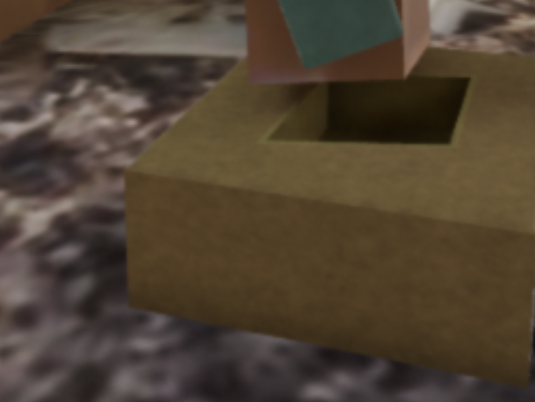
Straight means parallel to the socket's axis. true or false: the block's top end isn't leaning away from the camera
false
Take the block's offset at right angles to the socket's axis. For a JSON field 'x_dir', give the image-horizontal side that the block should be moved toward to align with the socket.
right
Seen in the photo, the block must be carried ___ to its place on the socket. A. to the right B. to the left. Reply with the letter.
A
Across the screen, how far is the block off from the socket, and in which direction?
7 mm to the left
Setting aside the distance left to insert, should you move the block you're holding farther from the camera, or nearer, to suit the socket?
Nearer
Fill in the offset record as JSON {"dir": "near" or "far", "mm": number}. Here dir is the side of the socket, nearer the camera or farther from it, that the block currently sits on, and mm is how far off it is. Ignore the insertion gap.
{"dir": "far", "mm": 17}
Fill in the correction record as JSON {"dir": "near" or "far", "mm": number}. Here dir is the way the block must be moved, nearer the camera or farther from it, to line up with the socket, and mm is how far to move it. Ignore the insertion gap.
{"dir": "near", "mm": 17}
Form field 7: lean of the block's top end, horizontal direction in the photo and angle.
Left, 3°
